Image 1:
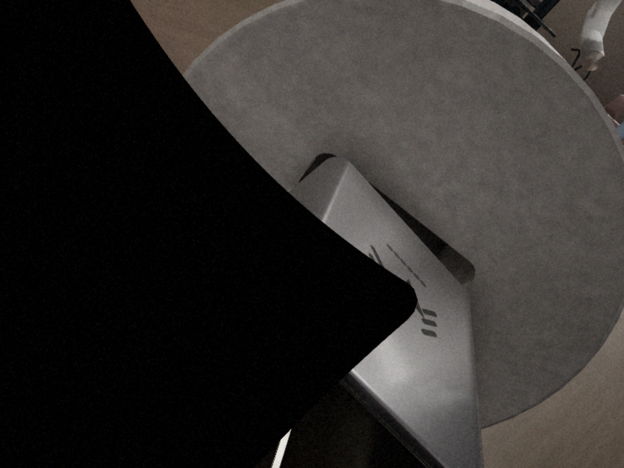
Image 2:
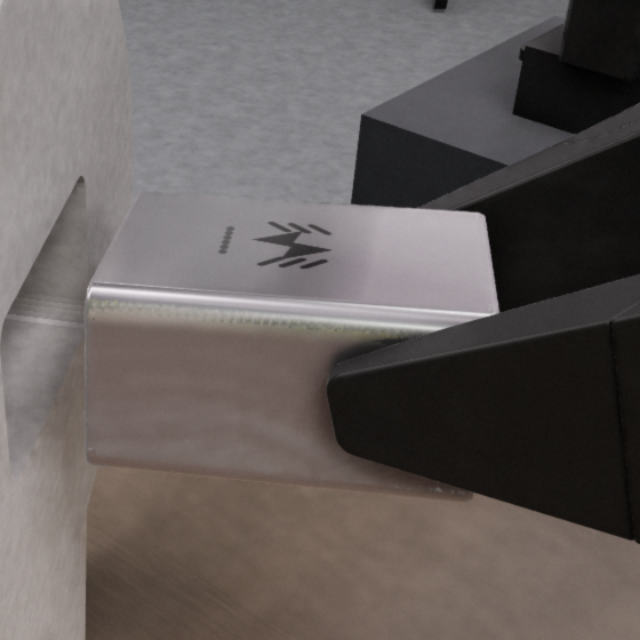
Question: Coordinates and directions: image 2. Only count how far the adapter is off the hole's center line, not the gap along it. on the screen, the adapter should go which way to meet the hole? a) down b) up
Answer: a
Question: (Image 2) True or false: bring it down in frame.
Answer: True
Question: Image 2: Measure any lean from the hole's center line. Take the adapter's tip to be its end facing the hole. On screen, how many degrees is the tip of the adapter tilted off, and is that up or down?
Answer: 3°, down
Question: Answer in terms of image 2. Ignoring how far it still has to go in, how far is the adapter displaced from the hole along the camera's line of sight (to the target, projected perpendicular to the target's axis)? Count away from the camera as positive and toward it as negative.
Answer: -2.7 mm
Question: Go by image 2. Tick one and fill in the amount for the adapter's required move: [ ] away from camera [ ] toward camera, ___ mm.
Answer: Away from camera, 2.7 mm
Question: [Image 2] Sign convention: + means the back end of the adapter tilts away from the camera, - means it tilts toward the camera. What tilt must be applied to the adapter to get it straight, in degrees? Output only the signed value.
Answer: -2
